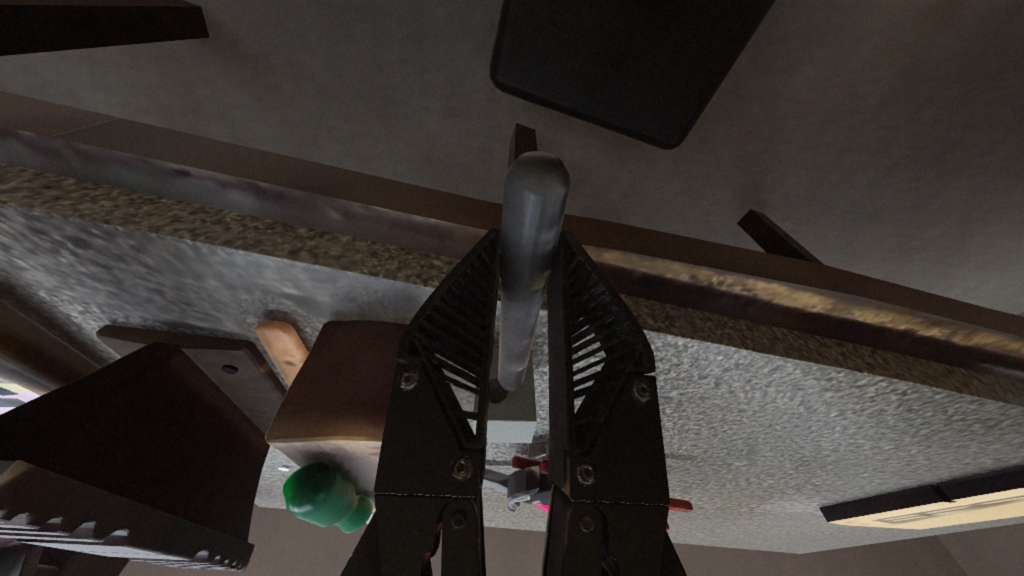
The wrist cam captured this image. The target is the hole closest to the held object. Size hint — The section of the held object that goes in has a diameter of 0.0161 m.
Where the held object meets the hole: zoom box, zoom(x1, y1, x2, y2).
zoom(450, 290, 590, 430)
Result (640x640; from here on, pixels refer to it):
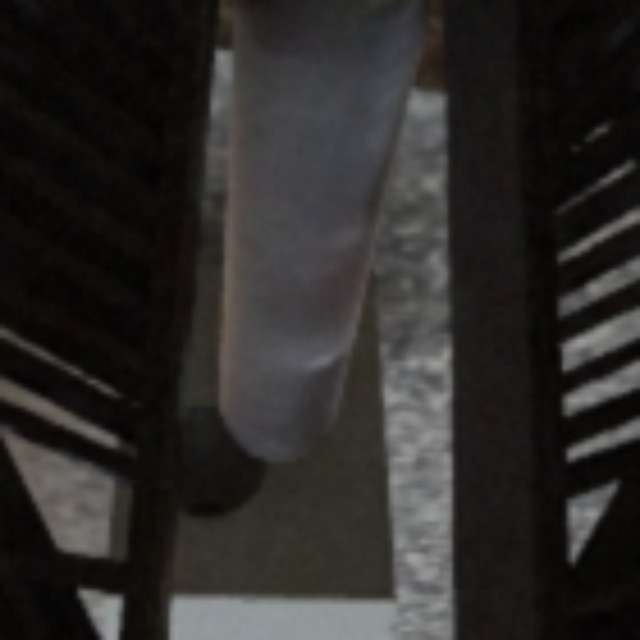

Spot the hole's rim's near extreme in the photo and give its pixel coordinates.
[202, 518]

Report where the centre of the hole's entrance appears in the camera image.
[207, 459]

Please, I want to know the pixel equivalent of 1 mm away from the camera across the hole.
6.3

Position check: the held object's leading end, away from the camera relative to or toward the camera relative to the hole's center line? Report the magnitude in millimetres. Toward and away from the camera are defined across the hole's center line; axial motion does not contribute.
Toward, 4 mm

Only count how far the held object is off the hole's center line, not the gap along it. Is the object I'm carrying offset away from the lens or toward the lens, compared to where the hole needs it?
It's offset toward the lens.

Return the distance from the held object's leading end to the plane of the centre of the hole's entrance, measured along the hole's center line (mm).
21 mm

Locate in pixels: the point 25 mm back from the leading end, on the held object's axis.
[287, 329]

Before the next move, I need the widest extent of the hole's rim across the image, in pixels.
121 px

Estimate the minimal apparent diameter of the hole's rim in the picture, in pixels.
111 px

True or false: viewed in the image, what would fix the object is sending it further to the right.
False

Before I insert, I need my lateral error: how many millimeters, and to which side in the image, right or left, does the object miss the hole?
9 mm, right

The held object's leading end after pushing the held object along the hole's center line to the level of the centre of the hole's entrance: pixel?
[269, 487]

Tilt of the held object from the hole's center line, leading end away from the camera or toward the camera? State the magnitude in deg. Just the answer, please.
Away, 8°

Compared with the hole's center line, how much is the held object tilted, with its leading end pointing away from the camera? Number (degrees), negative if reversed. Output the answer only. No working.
8

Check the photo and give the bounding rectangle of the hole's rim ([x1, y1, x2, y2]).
[147, 405, 267, 517]
